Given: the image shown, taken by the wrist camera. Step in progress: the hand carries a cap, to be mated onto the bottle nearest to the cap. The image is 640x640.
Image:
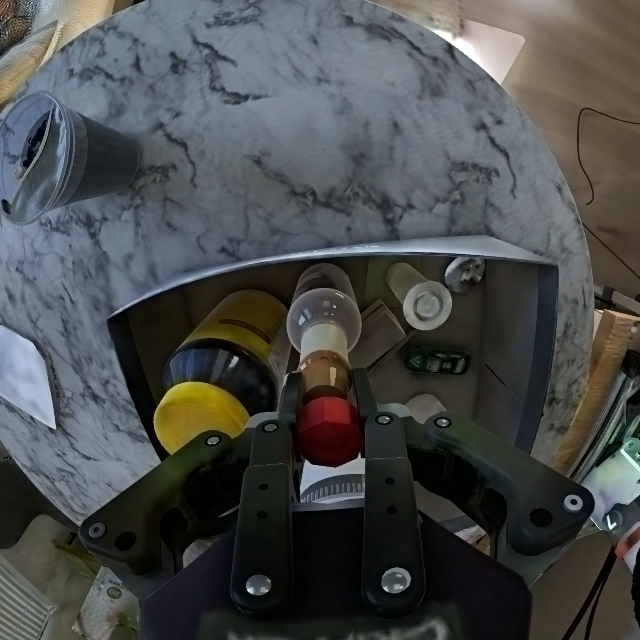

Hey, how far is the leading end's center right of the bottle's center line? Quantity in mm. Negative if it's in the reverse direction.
1.9
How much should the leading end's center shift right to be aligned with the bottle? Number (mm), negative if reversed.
-1.9
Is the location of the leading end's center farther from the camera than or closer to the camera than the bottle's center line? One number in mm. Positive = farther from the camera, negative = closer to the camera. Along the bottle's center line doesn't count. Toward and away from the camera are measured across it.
2.5
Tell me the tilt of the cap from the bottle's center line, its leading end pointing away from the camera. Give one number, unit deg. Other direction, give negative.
-1
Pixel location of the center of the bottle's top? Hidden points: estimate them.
x=324, y=403
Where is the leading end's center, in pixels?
x=329, y=420
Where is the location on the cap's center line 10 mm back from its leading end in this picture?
x=329, y=437
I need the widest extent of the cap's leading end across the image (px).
60 px
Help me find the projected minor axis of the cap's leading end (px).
46 px
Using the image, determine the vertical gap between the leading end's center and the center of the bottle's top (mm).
8.1 mm
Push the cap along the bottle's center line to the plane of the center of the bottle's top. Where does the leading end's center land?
x=329, y=408
